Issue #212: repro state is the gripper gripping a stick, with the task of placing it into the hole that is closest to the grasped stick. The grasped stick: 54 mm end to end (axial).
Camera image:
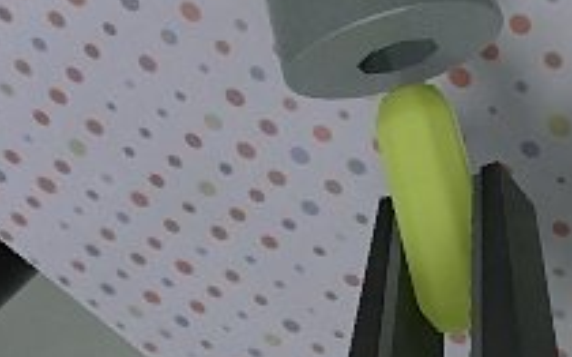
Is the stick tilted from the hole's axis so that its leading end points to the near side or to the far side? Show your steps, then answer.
If it were straight, the stick would be seen about 74° from end-on
It's seen about 77° from end-on
Its tail end leans 77 - 74 = 3° to the far side, so its leading end points to the near side
Answer: near side
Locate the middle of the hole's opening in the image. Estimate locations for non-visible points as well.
[398, 57]
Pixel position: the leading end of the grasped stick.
[407, 90]
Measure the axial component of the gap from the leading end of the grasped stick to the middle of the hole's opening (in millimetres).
7.9
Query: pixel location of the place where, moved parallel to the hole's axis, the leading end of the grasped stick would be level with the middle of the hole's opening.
[398, 59]
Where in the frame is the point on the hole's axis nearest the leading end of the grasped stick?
[407, 87]
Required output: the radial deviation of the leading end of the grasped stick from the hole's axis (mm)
1.8
